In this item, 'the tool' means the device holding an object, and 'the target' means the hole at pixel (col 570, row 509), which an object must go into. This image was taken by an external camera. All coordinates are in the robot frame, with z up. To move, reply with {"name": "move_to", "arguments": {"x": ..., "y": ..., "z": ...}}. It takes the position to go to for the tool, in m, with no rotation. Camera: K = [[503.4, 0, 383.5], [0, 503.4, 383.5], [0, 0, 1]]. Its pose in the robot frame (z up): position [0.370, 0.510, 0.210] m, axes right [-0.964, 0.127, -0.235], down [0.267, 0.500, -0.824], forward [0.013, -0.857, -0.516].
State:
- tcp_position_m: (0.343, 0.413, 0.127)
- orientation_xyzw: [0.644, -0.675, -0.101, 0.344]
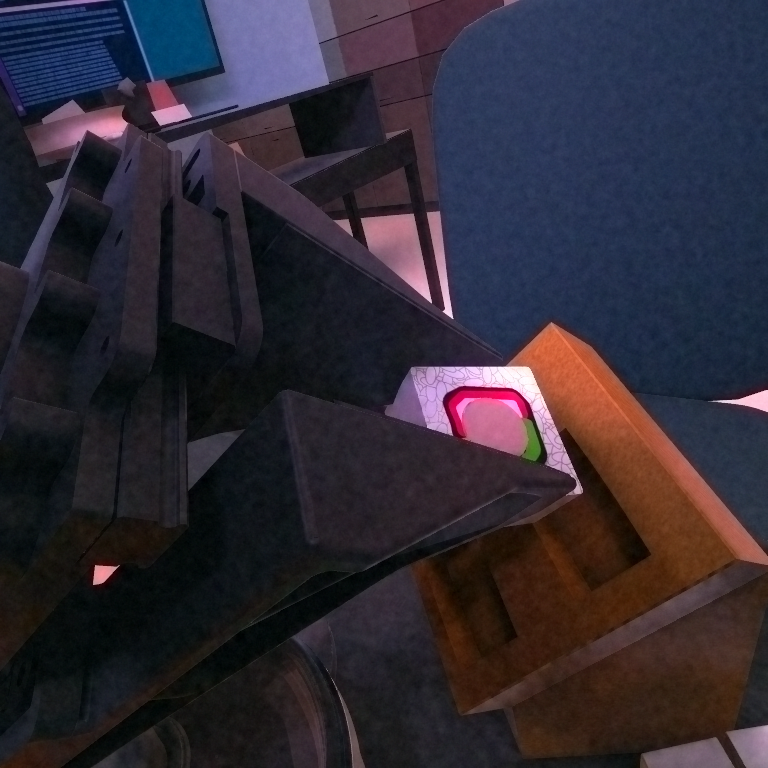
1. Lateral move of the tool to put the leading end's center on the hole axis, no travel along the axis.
{"name": "move_to", "arguments": {"x": 0.345, "y": 0.428, "z": 0.119}}
